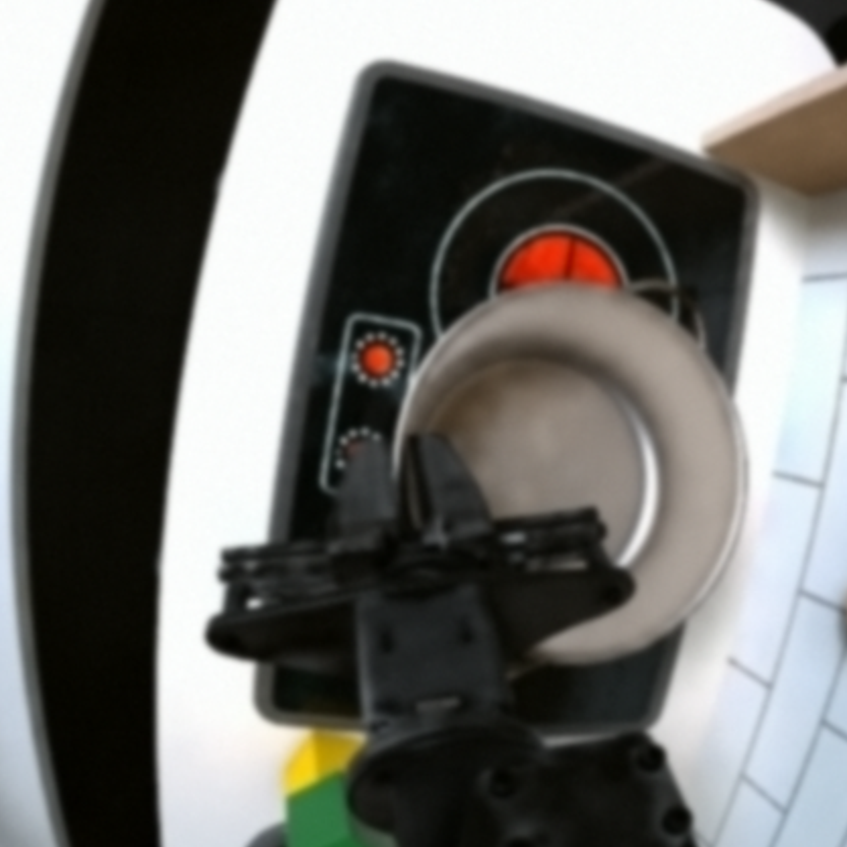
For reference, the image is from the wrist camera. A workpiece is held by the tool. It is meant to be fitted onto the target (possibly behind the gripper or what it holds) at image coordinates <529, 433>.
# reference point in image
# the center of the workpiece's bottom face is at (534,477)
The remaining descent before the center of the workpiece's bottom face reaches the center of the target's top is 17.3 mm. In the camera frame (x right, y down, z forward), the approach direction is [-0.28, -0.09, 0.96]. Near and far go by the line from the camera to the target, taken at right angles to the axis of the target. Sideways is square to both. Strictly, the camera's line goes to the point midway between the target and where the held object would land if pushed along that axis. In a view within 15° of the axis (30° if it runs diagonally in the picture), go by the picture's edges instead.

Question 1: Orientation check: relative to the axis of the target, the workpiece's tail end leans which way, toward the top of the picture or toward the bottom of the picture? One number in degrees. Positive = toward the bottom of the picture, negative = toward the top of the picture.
-12
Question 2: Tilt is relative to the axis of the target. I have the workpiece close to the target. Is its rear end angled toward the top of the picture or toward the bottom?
Top
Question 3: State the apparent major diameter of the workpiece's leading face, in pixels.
261
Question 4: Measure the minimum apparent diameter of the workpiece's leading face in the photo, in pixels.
246
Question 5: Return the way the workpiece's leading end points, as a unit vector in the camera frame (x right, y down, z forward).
[-0.28, 0.12, 0.95]
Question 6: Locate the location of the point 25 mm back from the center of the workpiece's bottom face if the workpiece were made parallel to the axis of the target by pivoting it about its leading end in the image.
(559,489)
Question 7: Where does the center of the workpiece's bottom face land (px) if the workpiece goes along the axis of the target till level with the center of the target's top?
(520,469)
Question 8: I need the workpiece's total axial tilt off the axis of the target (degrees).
12
